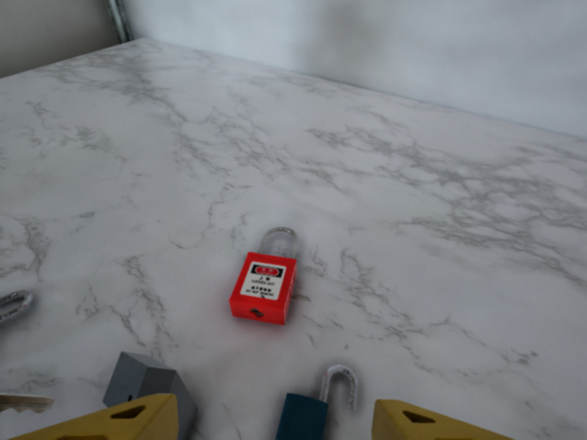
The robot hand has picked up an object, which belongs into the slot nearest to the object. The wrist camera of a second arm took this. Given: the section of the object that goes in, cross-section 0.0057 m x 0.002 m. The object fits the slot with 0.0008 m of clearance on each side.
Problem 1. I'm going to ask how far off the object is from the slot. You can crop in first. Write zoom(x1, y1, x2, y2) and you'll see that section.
zoom(0, 210, 230, 440)
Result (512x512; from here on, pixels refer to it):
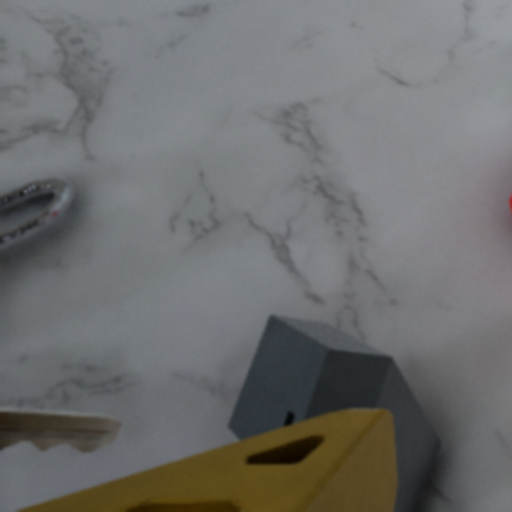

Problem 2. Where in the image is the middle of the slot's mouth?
(285, 432)

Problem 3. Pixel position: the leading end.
(117, 432)

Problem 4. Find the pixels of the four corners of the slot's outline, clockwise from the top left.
(289, 410), (295, 415), (280, 455), (274, 449)

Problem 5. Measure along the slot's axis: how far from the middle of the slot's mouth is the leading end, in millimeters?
30.5 mm

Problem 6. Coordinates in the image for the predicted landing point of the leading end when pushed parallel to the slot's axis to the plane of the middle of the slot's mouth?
(291, 440)

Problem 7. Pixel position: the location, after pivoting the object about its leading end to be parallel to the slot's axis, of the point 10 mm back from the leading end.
(48, 429)

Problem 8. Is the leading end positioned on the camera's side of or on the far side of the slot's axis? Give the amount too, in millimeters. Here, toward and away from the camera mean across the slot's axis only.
3.7 mm to the camera's side

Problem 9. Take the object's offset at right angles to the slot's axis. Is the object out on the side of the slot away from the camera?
No

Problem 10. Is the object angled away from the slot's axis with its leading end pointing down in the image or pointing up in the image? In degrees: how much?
0.4° up
